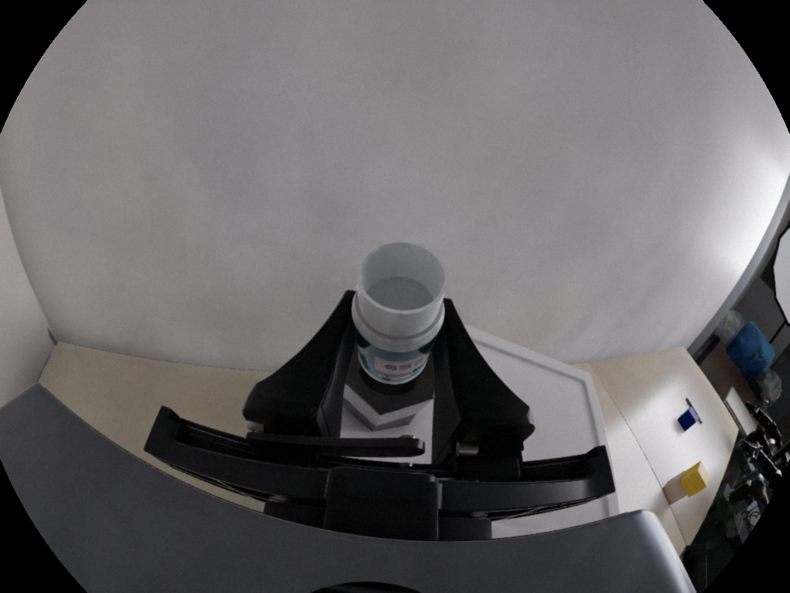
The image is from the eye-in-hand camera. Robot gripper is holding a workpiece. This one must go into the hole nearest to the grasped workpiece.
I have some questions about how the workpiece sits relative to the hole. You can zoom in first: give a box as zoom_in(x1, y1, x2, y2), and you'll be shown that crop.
zoom_in(280, 230, 480, 430)
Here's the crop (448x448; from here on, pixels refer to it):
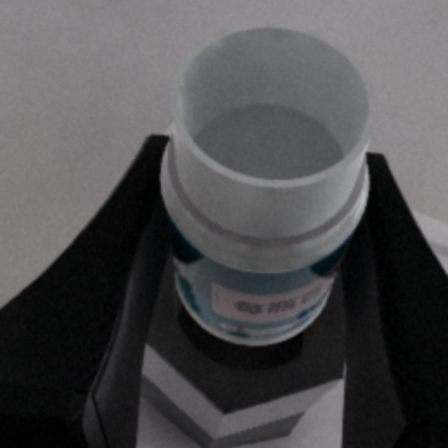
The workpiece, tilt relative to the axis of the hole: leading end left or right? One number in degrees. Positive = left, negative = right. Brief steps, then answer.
Leading end at (253, 273)
50 mm back along its center line: (266, 162)
If it were straight, that would be at (283, 169)
The difference has a component of 17.5 px left
At about 5.88 px/mm, that's 17.5 / 5.88 = 3.0 mm
Its tail end leans asin(3.0 / 50) = 3° that way, so its leading end points right
Final answer: -3
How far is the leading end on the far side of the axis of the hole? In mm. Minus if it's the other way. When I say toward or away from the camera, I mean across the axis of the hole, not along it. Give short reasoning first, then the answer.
Leading end at (253, 273), hole at (250, 295)
Gap along the axis ≈ 22.9 mm
Pushed straight in, it lands at (244, 303)
Its miss has a component of 9.0 px towards the camera
Scale that way ≈ 3.48 px/mm
Offset = 9.0 / 3.48 = 2.6 mm
Final answer: -2.6
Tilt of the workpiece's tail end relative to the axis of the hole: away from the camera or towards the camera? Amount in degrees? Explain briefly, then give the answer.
Leading end at (253, 273)
50 mm back along its center line: (266, 162)
If it were straight, that would be at (283, 169)
The difference has a component of 2.4 px away from the camera
At about 5.04 px/mm, that's 2.4 / 5.04 = 0.5 mm
Its tail end leans asin(0.5 / 50) = 1° that way, so its leading end points towards the camera
Final answer: 1° away
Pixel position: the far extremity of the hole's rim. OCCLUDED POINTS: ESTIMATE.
(270, 229)
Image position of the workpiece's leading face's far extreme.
(272, 209)
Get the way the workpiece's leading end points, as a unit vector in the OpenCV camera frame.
[-0.05, 0.54, 0.84]
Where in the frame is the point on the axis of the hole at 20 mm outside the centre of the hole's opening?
(258, 269)
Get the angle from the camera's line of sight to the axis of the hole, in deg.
20
